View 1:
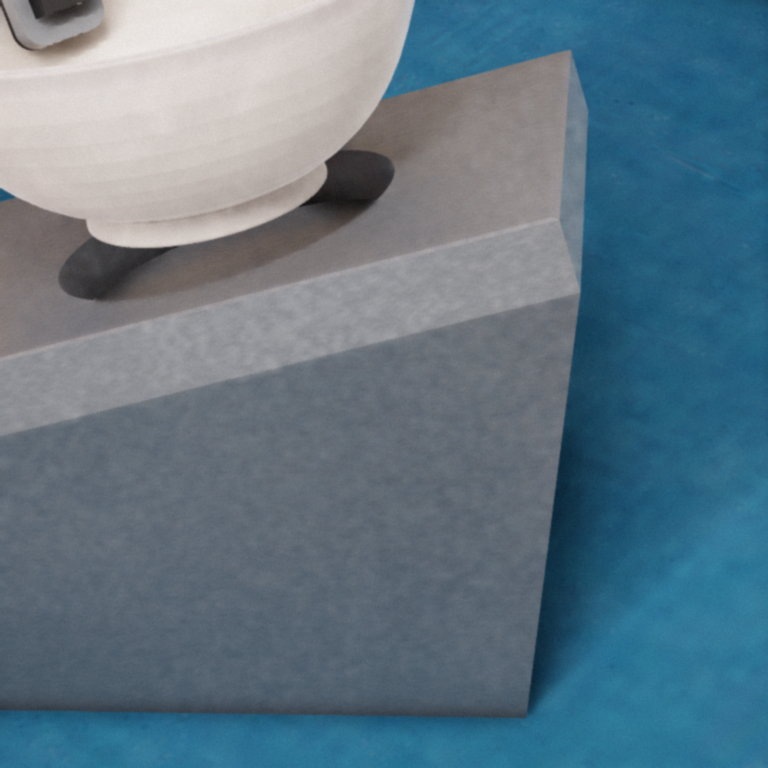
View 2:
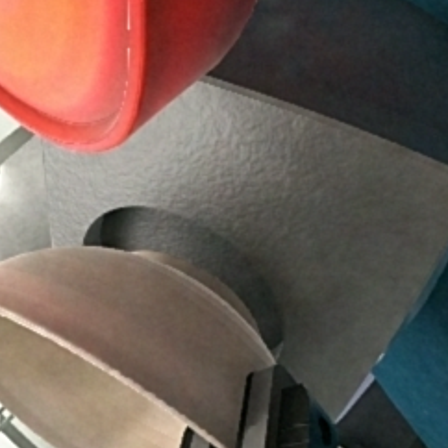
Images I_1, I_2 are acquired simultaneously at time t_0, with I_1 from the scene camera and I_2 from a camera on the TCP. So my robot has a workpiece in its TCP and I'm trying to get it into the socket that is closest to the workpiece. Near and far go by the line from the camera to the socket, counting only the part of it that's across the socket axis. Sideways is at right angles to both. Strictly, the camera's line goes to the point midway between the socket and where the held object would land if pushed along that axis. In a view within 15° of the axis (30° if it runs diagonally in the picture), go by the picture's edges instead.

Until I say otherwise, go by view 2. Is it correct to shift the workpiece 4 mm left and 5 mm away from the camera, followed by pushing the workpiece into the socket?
No. Swing the workpiece's back end 6° toward the camera, pivoting on its leading end. Then make that move, and guide it straight in.
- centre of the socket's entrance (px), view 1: (227, 222)
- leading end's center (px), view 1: (208, 198)
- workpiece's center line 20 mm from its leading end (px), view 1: (188, 116)
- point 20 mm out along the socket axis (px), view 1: (199, 140)
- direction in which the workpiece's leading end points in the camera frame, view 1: [0.19, 0.89, 0.40]
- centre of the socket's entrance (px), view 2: (177, 304)
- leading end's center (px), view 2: (185, 313)
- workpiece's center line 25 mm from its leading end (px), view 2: (148, 371)
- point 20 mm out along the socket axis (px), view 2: (150, 345)
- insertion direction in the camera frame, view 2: [0.37, -0.64, 0.67]
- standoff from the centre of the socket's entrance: 5 mm
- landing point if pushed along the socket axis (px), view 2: (192, 303)
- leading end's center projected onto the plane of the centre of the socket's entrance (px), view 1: (214, 218)
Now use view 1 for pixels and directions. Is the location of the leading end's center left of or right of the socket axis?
left
